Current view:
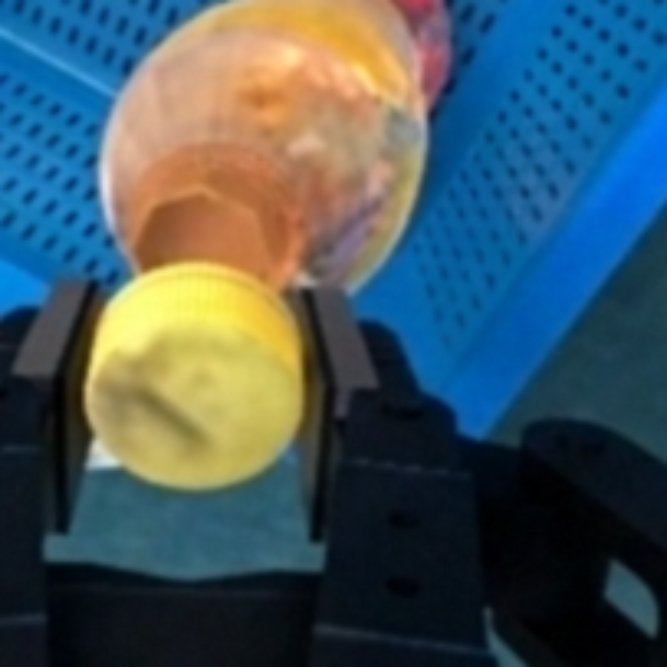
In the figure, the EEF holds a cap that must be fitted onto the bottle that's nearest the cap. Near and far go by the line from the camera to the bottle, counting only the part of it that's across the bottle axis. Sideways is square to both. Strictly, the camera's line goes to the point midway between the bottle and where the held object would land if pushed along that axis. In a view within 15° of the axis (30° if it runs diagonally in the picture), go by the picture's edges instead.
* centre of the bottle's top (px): x=197, y=257
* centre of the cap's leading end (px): x=197, y=353
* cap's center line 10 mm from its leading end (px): x=196, y=393
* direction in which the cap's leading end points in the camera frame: [0.00, -0.52, 0.85]
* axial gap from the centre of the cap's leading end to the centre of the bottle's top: 22 mm
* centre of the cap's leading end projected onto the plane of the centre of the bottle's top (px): x=227, y=296
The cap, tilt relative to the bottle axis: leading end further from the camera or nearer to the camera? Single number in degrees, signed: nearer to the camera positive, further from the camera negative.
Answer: 0
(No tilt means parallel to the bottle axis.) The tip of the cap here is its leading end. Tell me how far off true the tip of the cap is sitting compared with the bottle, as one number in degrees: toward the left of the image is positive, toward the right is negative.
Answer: 14°
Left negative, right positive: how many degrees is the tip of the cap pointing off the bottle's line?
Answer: -14°
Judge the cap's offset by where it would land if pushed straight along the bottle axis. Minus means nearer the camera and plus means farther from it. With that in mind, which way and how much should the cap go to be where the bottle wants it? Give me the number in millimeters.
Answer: -3 mm
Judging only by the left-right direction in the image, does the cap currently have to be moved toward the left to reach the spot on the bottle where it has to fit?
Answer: Yes
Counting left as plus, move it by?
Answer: 8 mm
